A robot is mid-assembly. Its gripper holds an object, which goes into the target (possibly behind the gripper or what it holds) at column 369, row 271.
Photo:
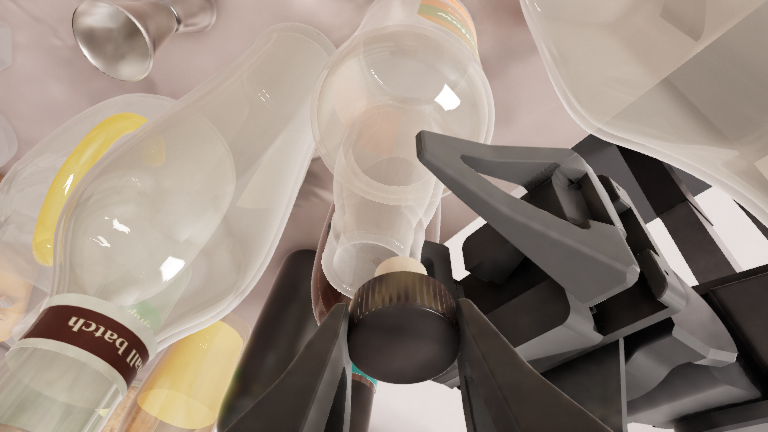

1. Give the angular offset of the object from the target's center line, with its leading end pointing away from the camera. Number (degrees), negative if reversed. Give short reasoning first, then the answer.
If it were straight, the object would be seen about 47° from end-on
It's seen about 39° from end-on
Its tail end leans 47 - 39 = 8° nearer to the camera, so its leading end points further from the camera
=> 8
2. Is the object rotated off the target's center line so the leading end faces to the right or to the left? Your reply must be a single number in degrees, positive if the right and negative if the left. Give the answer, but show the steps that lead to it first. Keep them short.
Leading end at x=400, y=275
20 mm back along its center line: x=402, y=325
If it were straight, that would be at x=393, y=332
The difference has a component of 8.0 px to the right
At about 3.93 px/mm, that's 8.0 / 3.93 = 2.0 mm
Its tail end leans asin(2.0 / 20) = 6° that way, so its leading end points to the left
=> -6
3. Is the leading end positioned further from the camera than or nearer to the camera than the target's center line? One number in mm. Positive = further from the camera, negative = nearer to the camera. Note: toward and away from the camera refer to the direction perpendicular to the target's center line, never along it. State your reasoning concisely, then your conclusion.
Leading end at x=400, y=275, target at x=369, y=271
Gap along the axis ≈ 2.7 mm
Pushed straight in, it lands at x=401, y=268
Its miss has a component of 8.0 px nearer to the camera
Scale that way ≈ 2.31 px/mm
Offset = 8.0 / 2.31 = 3.5 mm
=> -3.5
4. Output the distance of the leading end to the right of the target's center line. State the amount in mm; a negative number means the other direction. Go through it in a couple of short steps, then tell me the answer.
Leading end at x=400, y=275, target at x=369, y=271
Gap along the axis ≈ 2.7 mm
Pushed straight in, it lands at x=401, y=268
Its miss has a component of 31.4 px to the right
Scale that way ≈ 3.33 px/mm
Offset = 31.4 / 3.33 = 9.4 mm
=> 9.4
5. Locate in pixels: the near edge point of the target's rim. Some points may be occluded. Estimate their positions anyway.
x=373, y=243
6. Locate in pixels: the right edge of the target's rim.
x=406, y=277
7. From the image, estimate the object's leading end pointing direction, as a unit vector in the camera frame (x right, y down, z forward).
[0.01, -0.52, 0.85]
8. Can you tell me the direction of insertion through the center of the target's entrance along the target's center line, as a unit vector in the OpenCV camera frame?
[0.12, -0.62, 0.77]
